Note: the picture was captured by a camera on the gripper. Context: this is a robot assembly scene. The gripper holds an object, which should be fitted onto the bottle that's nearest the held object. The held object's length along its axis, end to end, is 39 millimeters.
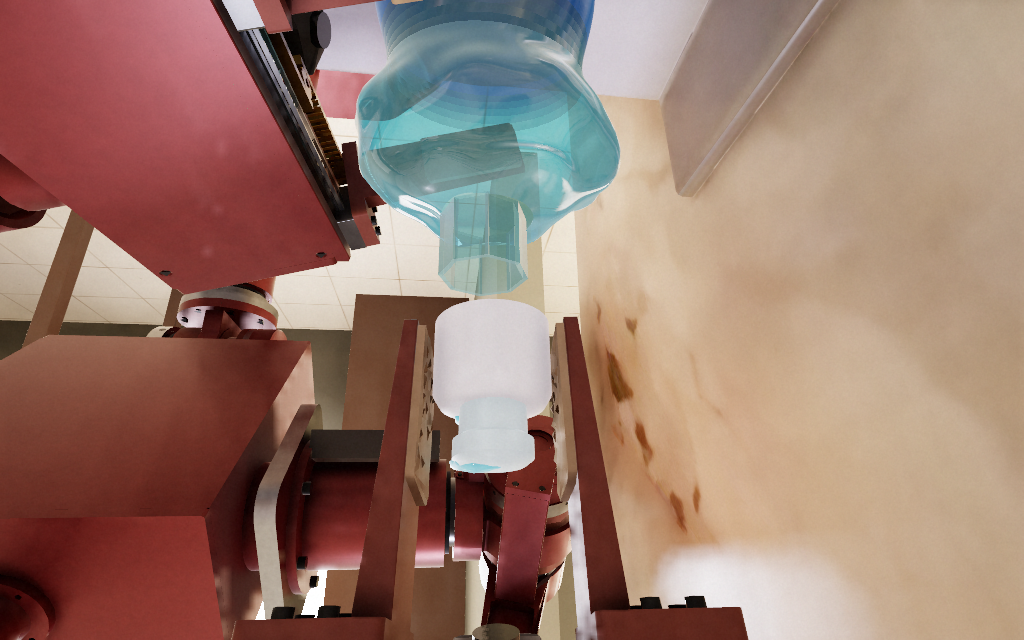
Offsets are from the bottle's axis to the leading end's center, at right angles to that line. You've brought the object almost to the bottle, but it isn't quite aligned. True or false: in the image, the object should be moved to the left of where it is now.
True

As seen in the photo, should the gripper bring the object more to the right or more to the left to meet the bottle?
It should bring it more to the left.

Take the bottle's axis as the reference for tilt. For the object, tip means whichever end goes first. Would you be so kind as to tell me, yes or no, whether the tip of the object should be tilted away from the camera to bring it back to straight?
No

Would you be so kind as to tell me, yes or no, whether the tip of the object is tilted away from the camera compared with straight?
Yes

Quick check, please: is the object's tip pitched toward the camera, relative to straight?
No
